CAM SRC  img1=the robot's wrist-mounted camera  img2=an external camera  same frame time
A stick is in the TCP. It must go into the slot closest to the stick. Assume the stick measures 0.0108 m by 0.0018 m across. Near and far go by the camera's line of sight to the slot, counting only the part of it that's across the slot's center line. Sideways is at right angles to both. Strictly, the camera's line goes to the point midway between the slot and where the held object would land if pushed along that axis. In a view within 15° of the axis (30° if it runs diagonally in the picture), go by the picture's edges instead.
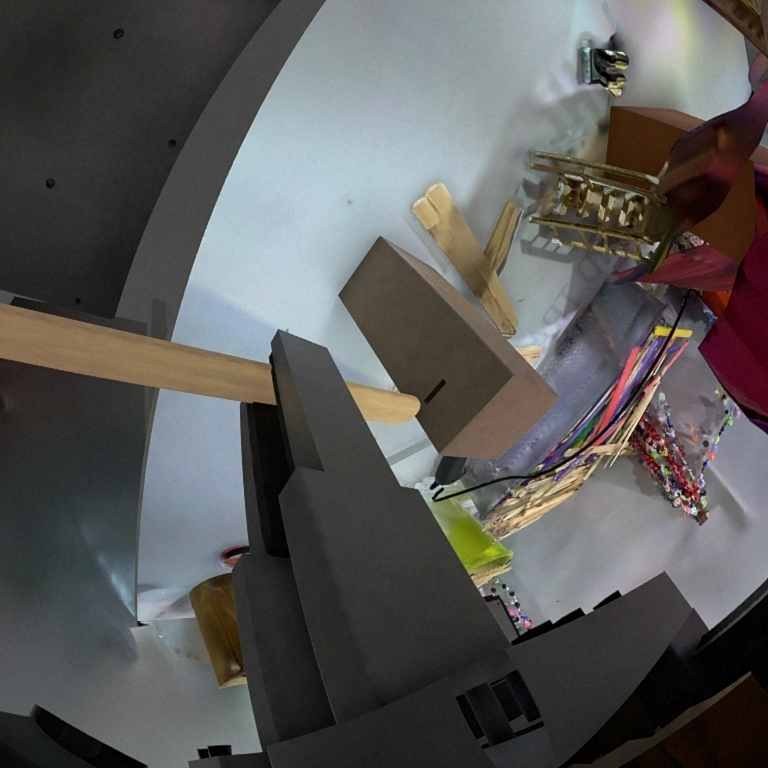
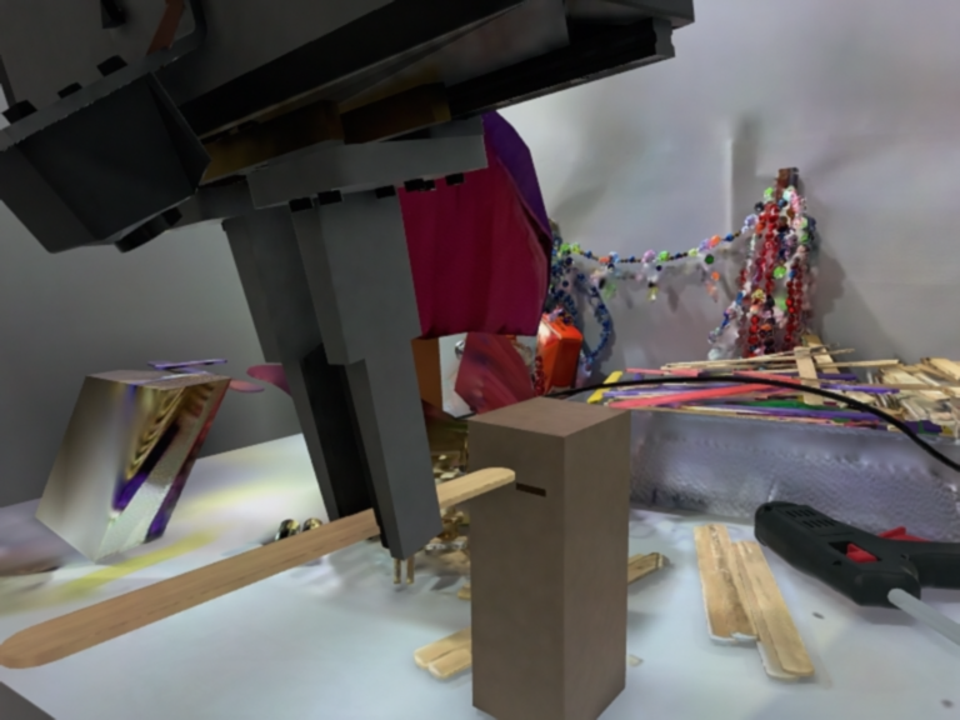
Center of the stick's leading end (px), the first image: [415, 412]
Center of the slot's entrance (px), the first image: [434, 392]
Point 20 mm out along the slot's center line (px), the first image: [397, 381]
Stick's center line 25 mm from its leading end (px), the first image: [357, 402]
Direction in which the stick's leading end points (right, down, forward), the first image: [0.69, 0.16, 0.70]
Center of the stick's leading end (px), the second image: [507, 471]
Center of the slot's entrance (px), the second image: [530, 489]
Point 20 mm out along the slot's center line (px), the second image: [491, 508]
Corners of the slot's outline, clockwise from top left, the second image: [515, 482], [545, 489], [545, 497], [515, 489]
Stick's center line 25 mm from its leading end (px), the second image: [450, 492]
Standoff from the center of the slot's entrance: 1.6 cm
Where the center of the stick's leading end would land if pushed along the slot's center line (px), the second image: [537, 458]
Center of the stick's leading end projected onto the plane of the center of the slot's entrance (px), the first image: [444, 418]

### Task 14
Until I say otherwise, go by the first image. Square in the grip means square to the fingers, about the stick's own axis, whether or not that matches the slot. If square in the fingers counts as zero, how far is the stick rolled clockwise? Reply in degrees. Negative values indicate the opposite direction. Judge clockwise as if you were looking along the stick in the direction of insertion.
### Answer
3

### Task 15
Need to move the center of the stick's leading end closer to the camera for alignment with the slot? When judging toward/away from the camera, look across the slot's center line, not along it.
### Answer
No

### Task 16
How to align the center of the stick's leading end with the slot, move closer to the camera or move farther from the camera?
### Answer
Farther

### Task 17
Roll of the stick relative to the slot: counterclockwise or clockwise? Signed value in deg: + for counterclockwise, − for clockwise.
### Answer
2

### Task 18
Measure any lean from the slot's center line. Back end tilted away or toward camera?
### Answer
toward

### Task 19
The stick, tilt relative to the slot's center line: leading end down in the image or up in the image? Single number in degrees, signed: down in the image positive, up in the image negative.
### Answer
-1

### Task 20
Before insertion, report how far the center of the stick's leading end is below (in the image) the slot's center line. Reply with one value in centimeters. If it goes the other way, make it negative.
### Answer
0.8

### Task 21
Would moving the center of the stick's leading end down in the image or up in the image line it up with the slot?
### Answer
Up

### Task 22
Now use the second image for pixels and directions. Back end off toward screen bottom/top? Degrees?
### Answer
Toward screen top, 2°
